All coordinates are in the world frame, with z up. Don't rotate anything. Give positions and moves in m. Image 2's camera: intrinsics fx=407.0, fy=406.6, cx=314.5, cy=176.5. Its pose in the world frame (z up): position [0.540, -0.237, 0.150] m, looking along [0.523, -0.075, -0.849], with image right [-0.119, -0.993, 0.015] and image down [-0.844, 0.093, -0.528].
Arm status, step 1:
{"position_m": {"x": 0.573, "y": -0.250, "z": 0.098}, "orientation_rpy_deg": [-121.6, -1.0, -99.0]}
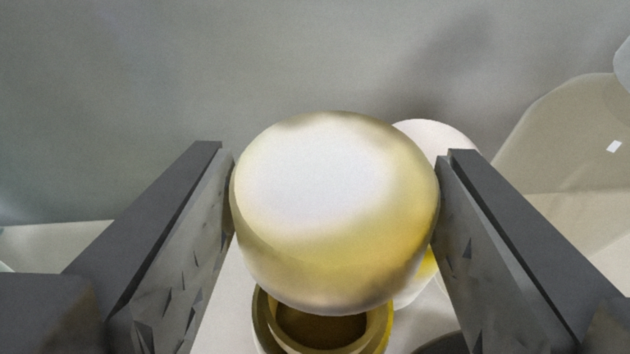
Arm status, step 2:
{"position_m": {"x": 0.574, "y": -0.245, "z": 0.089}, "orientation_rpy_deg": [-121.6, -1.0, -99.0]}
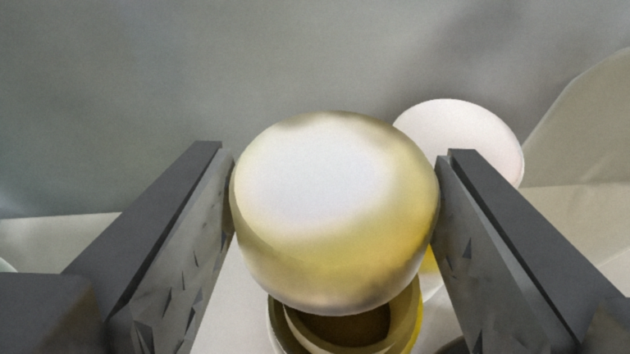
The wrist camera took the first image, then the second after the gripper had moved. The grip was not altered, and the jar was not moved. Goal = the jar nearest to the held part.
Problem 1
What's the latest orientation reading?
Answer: [-121.6, -1.0, -99.0]

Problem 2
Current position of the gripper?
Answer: {"x": 0.574, "y": -0.245, "z": 0.089}

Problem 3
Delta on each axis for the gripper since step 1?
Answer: {"x": 0.001, "y": 0.005, "z": -0.009}

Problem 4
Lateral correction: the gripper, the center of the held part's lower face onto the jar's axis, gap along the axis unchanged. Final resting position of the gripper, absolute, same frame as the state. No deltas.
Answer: {"x": 0.568, "y": -0.248, "z": 0.089}
